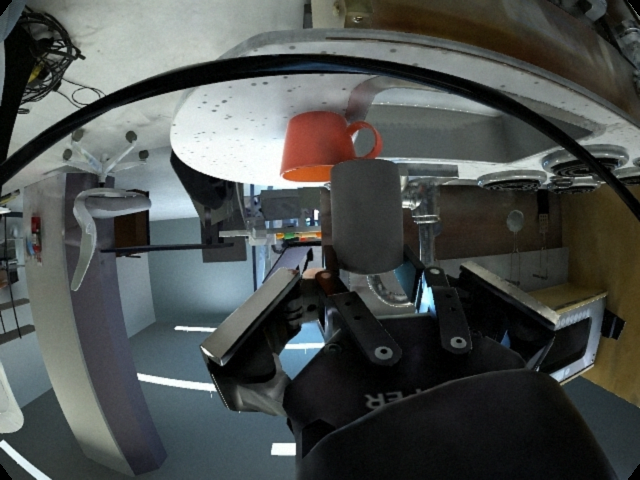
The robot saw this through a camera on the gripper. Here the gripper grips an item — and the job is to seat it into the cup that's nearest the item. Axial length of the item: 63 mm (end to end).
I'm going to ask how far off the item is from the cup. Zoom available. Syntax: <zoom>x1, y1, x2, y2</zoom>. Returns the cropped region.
<zoom>270, 0, 560, 290</zoom>
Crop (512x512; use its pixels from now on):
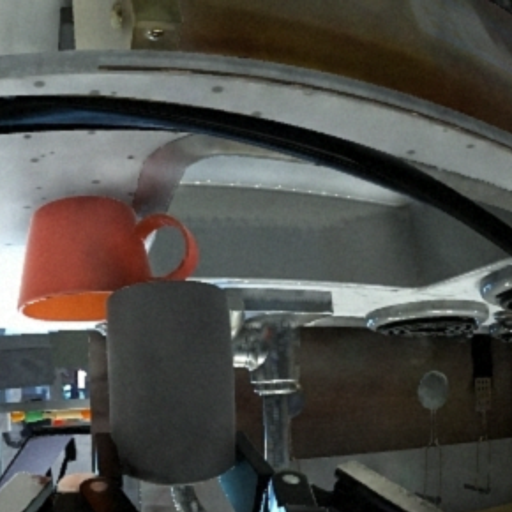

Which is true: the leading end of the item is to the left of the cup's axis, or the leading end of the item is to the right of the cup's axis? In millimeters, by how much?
Right, 29.9 mm

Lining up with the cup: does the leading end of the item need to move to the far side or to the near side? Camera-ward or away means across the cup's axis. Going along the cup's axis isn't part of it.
Far side

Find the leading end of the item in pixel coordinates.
(166, 298)

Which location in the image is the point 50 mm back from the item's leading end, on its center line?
(174, 442)

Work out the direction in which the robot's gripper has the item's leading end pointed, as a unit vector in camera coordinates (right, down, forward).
[-0.03, -1.00, 0.03]

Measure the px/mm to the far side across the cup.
0.5

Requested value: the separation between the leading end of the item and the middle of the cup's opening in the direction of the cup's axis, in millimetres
3.4 mm

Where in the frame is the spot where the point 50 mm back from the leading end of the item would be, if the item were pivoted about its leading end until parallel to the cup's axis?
(175, 441)

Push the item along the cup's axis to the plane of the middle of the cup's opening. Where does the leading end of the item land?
(166, 289)

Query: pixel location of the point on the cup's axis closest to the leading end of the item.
(88, 317)
